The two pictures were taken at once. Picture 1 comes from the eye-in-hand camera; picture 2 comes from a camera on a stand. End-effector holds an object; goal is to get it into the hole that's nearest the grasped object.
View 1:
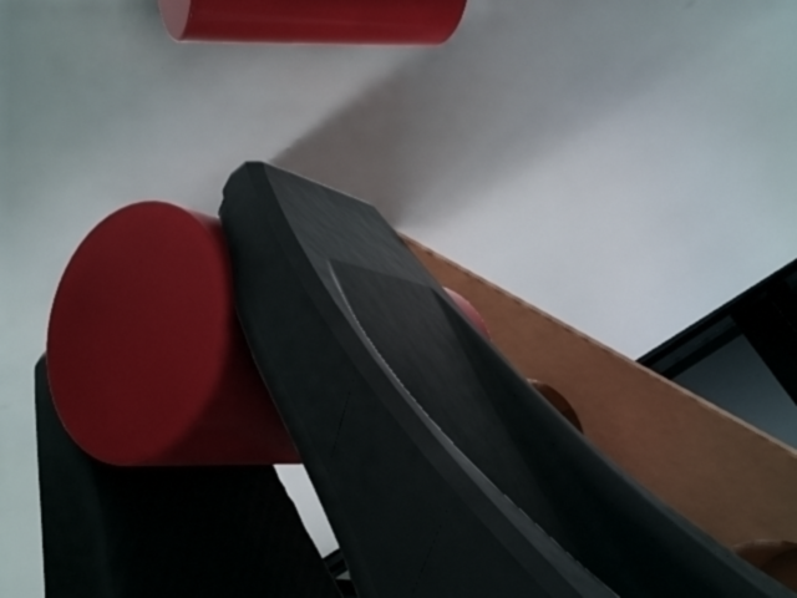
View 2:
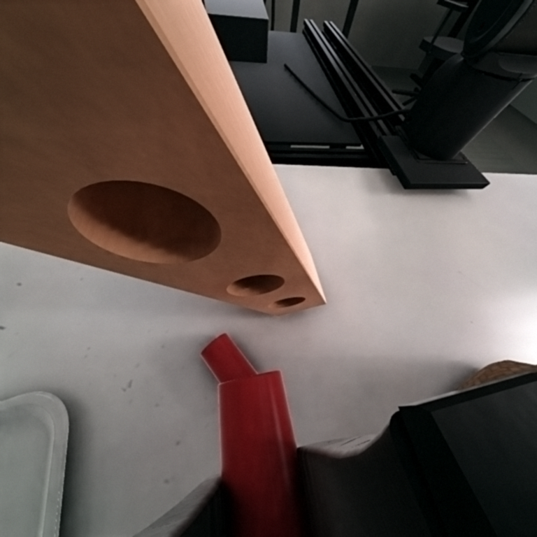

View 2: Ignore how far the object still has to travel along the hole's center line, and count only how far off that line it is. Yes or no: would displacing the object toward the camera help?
Yes
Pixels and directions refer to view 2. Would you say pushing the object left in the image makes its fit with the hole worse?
Yes
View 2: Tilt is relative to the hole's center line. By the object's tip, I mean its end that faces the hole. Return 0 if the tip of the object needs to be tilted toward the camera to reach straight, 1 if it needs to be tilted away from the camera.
0
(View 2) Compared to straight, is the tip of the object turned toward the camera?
No
